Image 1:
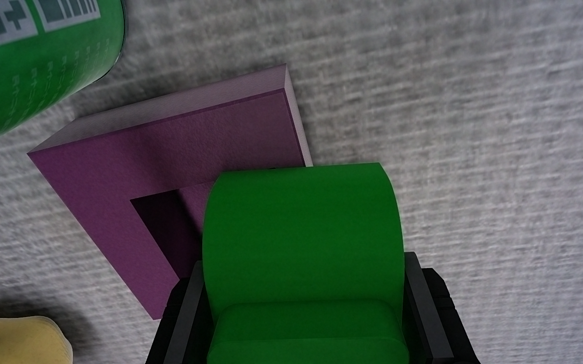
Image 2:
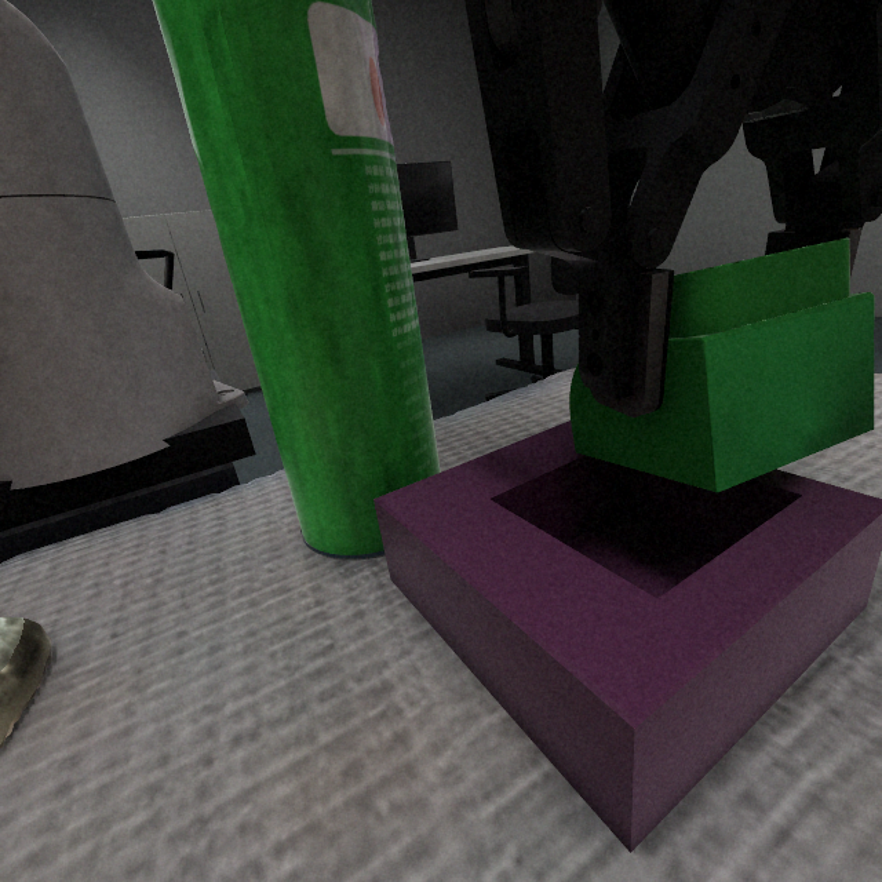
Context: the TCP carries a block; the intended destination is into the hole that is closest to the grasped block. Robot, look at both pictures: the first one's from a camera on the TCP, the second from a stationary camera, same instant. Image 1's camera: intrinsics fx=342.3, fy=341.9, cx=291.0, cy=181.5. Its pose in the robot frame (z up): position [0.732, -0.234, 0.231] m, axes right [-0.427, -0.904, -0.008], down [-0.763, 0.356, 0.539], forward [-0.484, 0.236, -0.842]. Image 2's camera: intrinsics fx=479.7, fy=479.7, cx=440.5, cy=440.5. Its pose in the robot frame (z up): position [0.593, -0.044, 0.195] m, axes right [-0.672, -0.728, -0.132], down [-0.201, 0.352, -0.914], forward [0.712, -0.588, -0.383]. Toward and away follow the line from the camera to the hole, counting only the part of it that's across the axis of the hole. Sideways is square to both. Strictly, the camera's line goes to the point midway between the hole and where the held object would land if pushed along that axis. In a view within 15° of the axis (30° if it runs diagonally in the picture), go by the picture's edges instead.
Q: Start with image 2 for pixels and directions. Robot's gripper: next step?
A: Tilt the block's rear end 8° right and 6° towards the camera, pivoting on its leading end. Turn it 10° counterclockwise, as seen from its rear end. Move the block 19 mm left and 30 mm towards the camera. Then slide it straight in.
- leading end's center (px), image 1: (304, 233)
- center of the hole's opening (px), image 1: (226, 239)
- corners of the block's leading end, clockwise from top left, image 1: (221, 172), (380, 162), (377, 286), (241, 292)
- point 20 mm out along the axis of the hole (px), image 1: (217, 273)
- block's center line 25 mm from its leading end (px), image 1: (304, 270)
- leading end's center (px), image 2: (707, 442)
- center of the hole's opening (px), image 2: (634, 497)
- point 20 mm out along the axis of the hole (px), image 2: (636, 434)
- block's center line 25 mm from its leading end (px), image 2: (701, 365)
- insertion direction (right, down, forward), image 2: [0.13, 0.91, 0.38]
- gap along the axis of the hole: 6 mm
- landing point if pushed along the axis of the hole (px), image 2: (706, 458)
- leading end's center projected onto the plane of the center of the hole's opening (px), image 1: (303, 224)
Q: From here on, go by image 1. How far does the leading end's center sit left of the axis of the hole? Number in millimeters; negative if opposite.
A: -33
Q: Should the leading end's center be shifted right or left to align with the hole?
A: left
